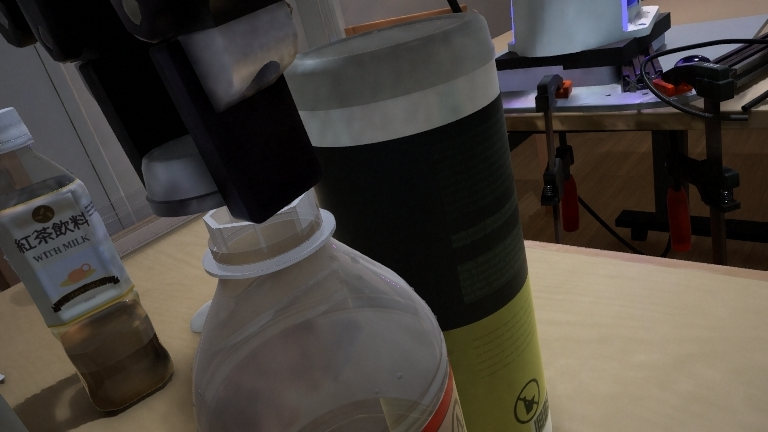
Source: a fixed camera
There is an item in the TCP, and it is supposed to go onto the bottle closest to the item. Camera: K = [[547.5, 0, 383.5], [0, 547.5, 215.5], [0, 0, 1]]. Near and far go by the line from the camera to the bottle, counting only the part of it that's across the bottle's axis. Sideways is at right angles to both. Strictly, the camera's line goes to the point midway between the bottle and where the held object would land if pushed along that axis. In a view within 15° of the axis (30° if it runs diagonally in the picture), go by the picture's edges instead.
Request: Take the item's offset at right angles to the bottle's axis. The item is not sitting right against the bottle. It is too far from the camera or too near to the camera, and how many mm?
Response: Too far from the camera, by 6.9 mm.
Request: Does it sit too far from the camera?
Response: Yes.
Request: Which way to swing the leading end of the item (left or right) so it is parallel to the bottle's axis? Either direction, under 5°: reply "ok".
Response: ok
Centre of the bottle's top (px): [256, 202]
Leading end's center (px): [217, 188]
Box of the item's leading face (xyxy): [151, 164, 280, 218]
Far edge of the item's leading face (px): [213, 173]
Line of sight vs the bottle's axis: 72°
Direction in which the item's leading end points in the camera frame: [0.22, 0.89, 0.39]
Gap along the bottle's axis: 3.9 mm
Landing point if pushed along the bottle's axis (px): [223, 204]
